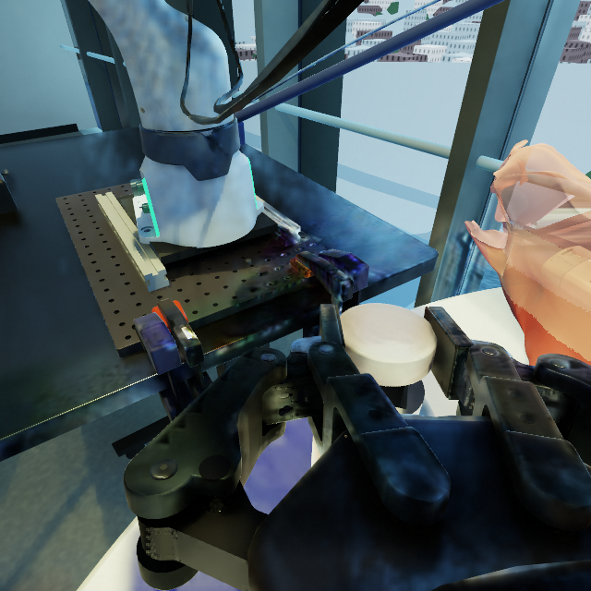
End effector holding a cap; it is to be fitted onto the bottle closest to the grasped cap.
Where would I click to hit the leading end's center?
(381, 352)
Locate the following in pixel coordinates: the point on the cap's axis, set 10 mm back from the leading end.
(385, 333)
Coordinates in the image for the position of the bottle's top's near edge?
(375, 417)
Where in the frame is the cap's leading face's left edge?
(334, 342)
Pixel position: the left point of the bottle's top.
(342, 373)
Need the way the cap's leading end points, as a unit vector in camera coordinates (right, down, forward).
[-0.02, 0.86, 0.51]
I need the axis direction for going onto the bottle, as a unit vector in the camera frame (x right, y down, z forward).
[-0.01, 0.79, 0.61]
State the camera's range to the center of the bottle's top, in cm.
17.3 cm
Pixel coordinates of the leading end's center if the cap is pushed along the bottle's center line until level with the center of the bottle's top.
(377, 375)
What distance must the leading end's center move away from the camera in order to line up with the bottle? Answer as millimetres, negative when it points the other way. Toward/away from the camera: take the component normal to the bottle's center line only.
-3.8
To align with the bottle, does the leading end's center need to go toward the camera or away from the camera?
Toward
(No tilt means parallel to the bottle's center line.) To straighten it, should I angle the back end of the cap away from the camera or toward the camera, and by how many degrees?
Toward the camera, 6 degrees
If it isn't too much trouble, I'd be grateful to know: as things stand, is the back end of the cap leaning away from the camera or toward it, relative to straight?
Away
